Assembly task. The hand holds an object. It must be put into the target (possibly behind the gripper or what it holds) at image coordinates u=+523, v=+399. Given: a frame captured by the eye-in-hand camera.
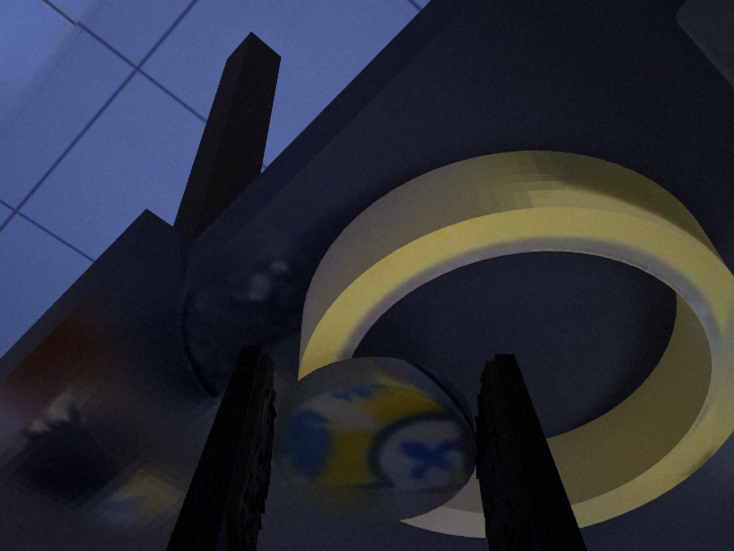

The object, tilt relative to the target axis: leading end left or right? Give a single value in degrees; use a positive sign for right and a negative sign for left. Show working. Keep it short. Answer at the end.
Leading end at (374, 423)
10 mm back along its center line: (374, 457)
If it were straight, that would be at (375, 457)
The difference has a component of 1.5 px left
At about 4.63 px/mm, that's 1.5 / 4.63 = 0.3 mm
Its tail end leans asin(0.3 / 10) = 2° that way, so its leading end points right
=> +2

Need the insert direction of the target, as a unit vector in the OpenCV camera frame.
[0.00, -0.58, 0.81]

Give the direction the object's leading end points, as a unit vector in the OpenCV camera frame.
[0.03, -0.58, 0.81]

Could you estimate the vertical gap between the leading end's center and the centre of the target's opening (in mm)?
2.1 mm

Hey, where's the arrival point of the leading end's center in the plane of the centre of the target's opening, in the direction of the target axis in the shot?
(374, 416)

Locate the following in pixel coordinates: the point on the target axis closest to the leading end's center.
(525, 406)
